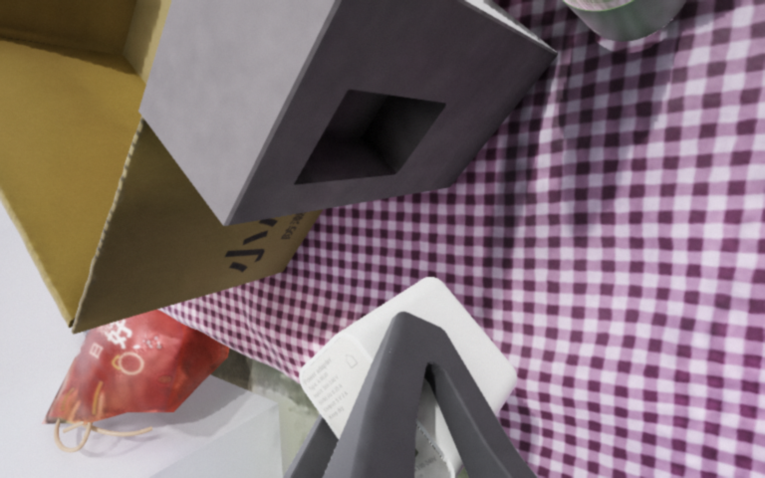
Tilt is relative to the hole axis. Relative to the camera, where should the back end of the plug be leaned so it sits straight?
Toward the camera
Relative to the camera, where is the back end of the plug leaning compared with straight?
Away from the camera
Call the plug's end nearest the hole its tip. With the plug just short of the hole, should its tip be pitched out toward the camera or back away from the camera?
Back away from the camera
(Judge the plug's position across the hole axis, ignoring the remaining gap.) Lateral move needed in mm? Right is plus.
33 mm
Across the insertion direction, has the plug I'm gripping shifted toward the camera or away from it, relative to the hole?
It has shifted away from the camera.
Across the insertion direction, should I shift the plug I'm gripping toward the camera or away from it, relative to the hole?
I should shift it toward the camera.
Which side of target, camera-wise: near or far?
Far.
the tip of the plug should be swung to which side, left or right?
left
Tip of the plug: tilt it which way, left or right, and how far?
2° to the left
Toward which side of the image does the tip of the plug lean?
Right
